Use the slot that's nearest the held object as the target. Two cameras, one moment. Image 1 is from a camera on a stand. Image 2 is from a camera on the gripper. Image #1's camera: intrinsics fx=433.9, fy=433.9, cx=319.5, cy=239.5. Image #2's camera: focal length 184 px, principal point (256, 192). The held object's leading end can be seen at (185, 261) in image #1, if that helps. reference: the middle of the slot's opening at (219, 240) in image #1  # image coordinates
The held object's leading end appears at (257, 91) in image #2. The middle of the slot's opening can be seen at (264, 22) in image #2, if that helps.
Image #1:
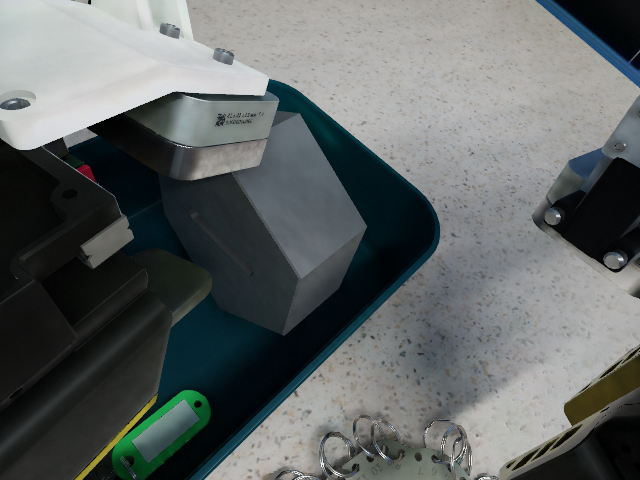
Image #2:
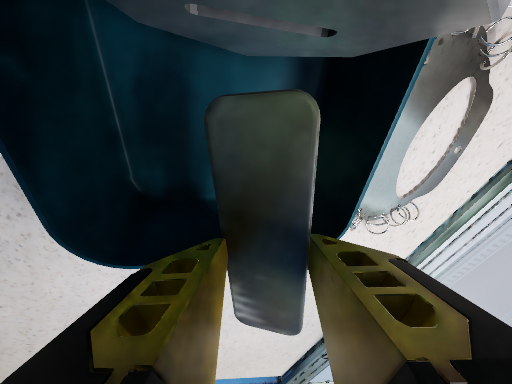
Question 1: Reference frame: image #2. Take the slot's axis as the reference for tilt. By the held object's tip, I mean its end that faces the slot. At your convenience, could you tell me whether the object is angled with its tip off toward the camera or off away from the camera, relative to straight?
Away
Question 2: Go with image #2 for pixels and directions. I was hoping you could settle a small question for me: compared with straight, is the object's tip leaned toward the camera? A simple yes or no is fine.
No
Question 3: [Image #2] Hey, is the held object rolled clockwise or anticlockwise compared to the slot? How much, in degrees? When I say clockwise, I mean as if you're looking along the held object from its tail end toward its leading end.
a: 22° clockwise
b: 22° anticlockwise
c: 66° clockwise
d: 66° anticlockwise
b
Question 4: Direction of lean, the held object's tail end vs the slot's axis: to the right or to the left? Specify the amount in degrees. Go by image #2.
right, 9°
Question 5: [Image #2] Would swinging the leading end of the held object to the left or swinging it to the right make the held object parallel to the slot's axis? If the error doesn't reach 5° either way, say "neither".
right
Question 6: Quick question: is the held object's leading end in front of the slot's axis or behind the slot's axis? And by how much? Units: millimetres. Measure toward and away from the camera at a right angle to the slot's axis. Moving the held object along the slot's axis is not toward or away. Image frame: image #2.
in front, 0.3 mm
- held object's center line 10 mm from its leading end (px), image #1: (167, 275)
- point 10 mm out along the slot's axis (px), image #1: (202, 252)
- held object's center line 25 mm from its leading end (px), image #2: (260, 161)
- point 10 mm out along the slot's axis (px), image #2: (260, 62)
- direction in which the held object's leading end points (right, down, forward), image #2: [-0.05, -0.91, -0.41]
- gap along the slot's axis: 18.7 mm
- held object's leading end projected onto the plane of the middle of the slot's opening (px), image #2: (263, 22)
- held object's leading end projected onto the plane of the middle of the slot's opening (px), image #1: (219, 239)
